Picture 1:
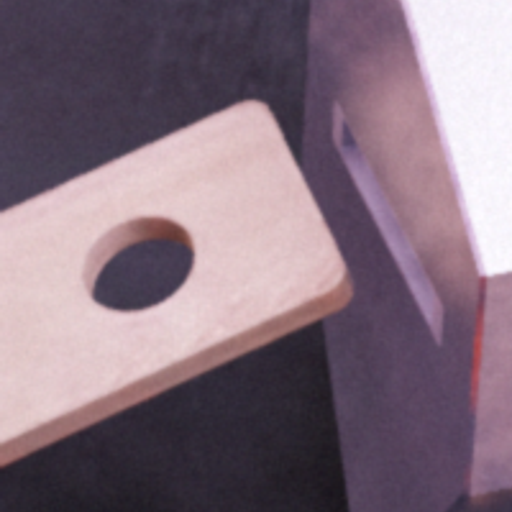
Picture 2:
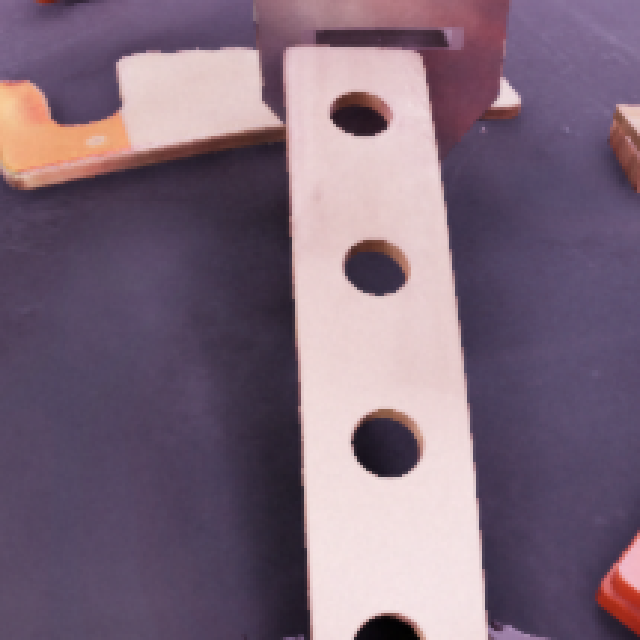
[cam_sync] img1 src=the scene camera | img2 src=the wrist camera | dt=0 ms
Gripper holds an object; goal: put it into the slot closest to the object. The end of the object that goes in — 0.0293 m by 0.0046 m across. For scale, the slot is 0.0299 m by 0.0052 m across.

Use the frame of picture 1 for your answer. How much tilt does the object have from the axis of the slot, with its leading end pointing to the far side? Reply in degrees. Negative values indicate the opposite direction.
-14
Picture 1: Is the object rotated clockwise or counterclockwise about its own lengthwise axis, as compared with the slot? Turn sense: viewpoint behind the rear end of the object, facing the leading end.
Clockwise
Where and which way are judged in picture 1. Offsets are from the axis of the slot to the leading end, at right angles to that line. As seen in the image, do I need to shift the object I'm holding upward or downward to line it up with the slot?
downward
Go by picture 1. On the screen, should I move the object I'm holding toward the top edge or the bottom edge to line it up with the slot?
bottom
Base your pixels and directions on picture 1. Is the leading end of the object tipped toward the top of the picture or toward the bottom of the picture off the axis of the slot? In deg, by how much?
14° up
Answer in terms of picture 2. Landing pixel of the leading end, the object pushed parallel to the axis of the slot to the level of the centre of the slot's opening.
(349, 42)
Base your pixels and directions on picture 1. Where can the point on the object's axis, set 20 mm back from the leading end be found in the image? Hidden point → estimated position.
(144, 273)
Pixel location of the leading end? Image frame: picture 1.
(311, 195)
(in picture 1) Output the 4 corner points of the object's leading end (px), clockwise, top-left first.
(262, 93), (352, 274), (362, 299), (272, 118)
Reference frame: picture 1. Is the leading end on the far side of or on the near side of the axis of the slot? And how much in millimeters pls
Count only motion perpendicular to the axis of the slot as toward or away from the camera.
6 mm to the far side
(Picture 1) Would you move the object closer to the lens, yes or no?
Yes
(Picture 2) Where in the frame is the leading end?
(351, 53)
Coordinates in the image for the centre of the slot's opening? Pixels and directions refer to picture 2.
(383, 38)
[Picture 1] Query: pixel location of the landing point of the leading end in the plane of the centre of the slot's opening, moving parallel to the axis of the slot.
(364, 185)
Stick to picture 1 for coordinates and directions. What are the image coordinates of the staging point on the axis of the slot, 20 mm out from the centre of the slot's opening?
(210, 256)
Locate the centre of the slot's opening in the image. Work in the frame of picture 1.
(386, 221)
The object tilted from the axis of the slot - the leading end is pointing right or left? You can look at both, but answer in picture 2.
Right
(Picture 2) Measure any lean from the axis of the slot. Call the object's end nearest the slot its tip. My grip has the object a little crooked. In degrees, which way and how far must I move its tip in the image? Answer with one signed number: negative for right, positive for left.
4°
